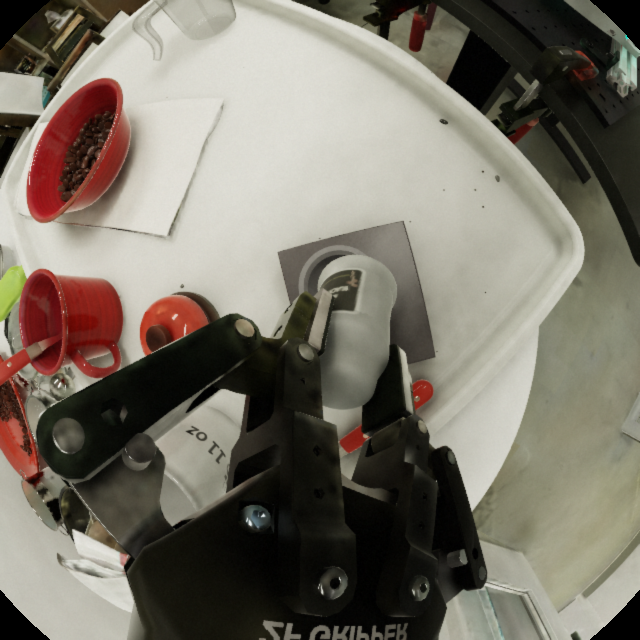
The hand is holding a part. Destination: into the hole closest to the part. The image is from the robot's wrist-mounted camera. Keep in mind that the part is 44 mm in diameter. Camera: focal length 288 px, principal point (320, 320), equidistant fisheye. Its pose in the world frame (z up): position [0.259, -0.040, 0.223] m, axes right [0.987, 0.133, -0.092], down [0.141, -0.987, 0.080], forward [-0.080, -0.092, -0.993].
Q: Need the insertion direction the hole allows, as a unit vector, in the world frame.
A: [0.00, 0.00, -1.00]
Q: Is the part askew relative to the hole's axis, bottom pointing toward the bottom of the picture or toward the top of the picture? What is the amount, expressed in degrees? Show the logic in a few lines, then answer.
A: Bottom at (357, 289)
50 mm back along its center line: (344, 354)
If it were straight, that would be at (362, 286)
The difference has a component of 70.3 px toward the bottom of the picture
At about 2.48 px/mm, that's 70.3 / 2.48 = 28.3 mm
Its tail end leans asin(28.3 / 50) = 34° that way, so its bottom points toward the top of the picture
Final answer: up, 34°
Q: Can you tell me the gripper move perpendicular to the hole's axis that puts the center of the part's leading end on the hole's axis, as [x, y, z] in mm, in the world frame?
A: [-10.8, 1.3, 0.0]
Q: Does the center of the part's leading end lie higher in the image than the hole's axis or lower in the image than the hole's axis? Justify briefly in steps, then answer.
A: Bottom at (357, 289), hole at (339, 285)
Gap along the axis ≈ 20.6 mm
Pushed straight in, it lands at (356, 290)
Its miss has a component of 4.3 px toward the bottom of the picture
Scale that way ≈ 1.59 px/mm
Offset = 4.3 / 1.59 = 2.7 mm
Final answer: lower
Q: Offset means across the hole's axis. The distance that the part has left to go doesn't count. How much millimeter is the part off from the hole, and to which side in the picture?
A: 10.6 mm to the right
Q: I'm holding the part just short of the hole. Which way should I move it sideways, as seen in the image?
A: Left.
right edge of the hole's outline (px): (375, 286)
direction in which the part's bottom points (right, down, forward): [0.21, -0.63, 0.75]
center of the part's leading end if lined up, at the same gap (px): (338, 284)
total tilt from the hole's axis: 36°
